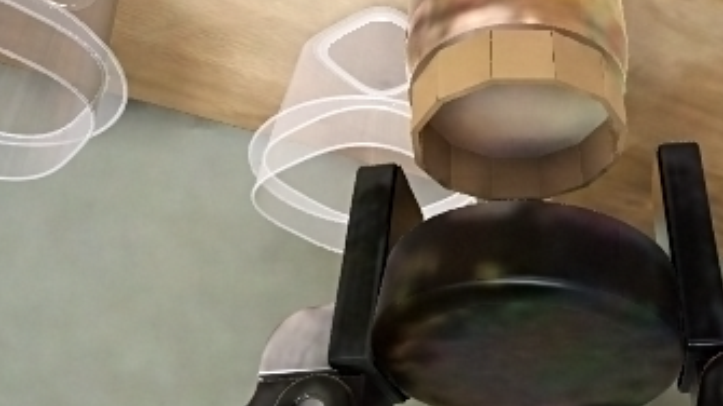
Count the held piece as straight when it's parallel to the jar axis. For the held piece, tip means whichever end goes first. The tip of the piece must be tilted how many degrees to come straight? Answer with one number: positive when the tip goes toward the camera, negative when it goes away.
+7°

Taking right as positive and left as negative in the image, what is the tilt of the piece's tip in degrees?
5°

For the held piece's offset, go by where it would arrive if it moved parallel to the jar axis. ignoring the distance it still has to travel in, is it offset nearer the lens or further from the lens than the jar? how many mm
nearer the lens, 3.8 mm

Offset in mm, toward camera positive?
3.8 mm

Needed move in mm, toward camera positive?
-3.8 mm

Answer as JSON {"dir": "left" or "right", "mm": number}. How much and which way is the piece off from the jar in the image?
{"dir": "right", "mm": 0.7}

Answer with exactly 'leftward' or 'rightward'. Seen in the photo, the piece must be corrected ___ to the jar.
leftward

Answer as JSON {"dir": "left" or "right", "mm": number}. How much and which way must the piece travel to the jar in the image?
{"dir": "left", "mm": 0.7}
